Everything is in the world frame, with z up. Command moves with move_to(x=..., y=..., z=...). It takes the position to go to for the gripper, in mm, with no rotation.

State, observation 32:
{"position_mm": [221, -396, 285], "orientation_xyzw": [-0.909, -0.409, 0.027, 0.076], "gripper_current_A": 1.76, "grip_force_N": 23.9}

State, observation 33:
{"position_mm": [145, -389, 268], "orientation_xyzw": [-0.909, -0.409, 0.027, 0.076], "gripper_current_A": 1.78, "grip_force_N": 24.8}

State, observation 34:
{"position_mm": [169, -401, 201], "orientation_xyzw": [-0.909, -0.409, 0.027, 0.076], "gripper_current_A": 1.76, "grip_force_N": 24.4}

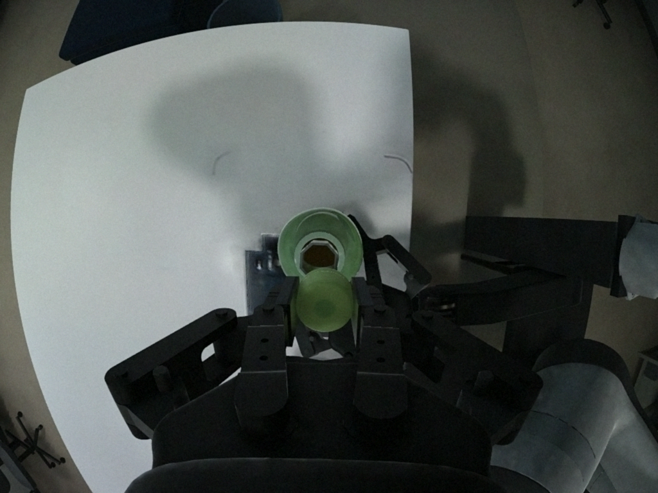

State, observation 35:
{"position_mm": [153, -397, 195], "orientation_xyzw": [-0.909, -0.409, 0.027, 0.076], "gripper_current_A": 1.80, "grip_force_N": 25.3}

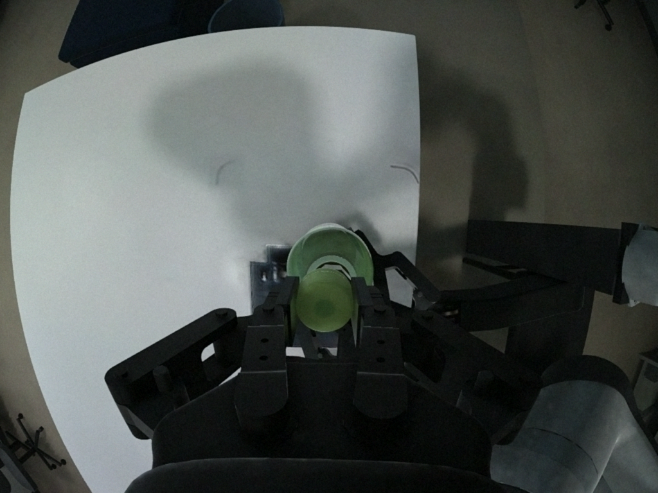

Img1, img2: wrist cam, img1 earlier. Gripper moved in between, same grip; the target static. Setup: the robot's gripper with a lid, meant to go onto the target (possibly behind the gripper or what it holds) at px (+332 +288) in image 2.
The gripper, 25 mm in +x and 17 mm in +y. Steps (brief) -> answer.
Now at [153, -397, 195]
Move by [25, 17, 0]
x: 153 + 25 = 178
y: -397 + 17 = -380
z: 195 + 0 = 195
Answer: move_to(x=178, y=-380, z=195)

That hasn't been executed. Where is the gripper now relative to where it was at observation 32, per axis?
[-68, -1, -90]

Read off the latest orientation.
[-0.909, -0.409, 0.027, 0.076]
